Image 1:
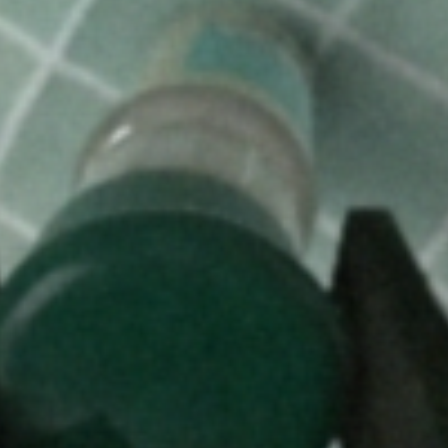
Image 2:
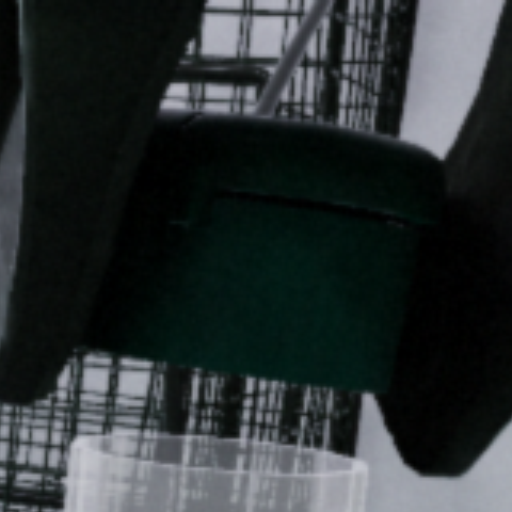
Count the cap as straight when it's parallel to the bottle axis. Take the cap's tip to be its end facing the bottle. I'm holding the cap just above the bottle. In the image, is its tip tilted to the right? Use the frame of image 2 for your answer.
No

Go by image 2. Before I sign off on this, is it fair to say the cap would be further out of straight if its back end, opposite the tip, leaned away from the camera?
Yes

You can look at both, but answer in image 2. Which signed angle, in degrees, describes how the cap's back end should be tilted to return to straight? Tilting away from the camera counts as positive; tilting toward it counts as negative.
-2.1°
